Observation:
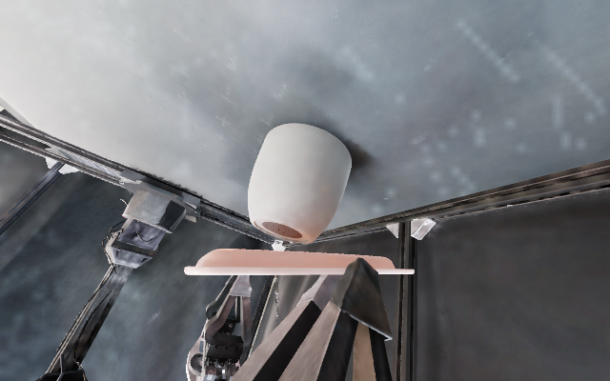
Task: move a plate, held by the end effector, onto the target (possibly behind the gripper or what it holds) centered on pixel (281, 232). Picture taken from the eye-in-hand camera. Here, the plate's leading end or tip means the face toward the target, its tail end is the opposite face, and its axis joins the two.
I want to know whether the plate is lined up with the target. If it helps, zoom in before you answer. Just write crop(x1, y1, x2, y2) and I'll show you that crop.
crop(190, 121, 450, 381)
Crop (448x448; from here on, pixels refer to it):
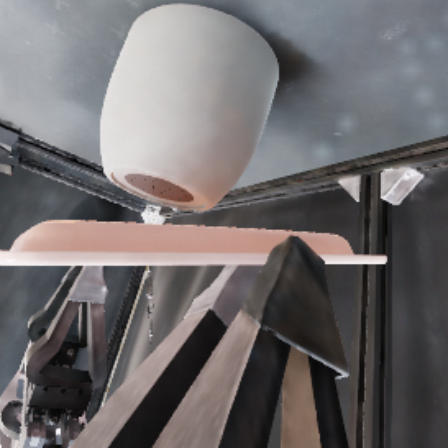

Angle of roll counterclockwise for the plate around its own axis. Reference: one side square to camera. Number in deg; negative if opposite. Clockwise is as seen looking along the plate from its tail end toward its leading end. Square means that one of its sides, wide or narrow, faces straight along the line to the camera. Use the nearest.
-20

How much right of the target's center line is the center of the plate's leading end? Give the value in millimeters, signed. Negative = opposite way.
1

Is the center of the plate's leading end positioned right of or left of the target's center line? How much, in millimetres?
Right, 1 mm

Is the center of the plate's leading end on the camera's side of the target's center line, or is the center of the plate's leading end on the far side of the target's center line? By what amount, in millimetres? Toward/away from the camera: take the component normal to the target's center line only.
Hard to tell from this view: probably between 20 mm to the camera's side and 2 mm to the camera's side. A closer look or another angle would help.

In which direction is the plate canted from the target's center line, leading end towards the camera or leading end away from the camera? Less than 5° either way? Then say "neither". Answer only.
neither

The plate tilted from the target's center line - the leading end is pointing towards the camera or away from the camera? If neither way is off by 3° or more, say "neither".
Towards
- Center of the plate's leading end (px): (144, 236)
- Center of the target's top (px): (158, 191)
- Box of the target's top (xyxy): [104, 166, 212, 211]
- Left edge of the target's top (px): (103, 173)
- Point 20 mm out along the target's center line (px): (147, 221)
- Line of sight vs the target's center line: 76°
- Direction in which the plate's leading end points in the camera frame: [0.01, -0.93, 0.37]
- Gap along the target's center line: 31 mm
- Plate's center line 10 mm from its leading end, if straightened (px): (138, 254)
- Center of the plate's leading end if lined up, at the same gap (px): (142, 238)
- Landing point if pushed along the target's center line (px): (161, 187)
